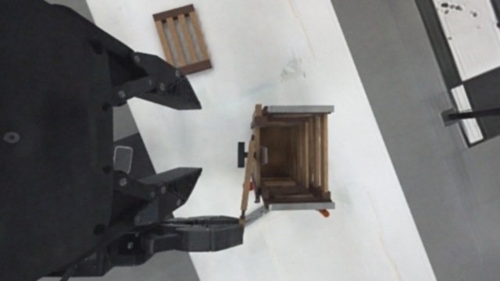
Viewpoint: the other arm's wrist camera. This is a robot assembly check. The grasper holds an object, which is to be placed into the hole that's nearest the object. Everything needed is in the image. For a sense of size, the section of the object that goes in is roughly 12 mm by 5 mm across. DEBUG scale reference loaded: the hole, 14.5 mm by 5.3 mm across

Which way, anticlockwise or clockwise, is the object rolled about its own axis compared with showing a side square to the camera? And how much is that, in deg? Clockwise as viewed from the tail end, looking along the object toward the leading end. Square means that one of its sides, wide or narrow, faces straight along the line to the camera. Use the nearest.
Unclear from this view: somewhere between 13.0 degrees clockwise and 48.0 degrees anticlockwise. A closer look or another angle would help.
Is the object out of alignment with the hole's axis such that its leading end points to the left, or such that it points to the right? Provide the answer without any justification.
right
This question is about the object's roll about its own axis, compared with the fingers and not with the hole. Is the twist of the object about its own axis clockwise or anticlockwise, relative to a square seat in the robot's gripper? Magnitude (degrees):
Hard to tell from this view: probably between 19.0 degrees clockwise and 42.0 degrees anticlockwise. A closer look or another angle would help.
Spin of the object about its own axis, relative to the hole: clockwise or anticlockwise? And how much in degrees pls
Unclear from this view: somewhere between 17.0 degrees clockwise and 44.0 degrees anticlockwise. A closer look or another angle would help.
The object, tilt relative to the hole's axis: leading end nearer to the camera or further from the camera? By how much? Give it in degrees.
Hard to tell from this view: probably between 5.0 degrees nearer and 26.0 degrees further. A closer look or another angle would help.
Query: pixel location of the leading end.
[253, 135]
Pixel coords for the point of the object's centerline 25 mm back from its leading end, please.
[251, 150]
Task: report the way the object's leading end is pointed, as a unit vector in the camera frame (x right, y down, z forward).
[0.13, -0.98, 0.12]
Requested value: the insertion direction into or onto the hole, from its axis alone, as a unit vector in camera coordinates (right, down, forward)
[-0.01, -1.00, -0.01]
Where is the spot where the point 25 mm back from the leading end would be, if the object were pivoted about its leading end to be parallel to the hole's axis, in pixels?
[253, 151]
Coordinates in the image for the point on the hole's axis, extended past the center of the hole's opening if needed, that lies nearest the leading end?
[258, 135]
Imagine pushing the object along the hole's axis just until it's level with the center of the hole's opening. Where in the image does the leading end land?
[252, 123]
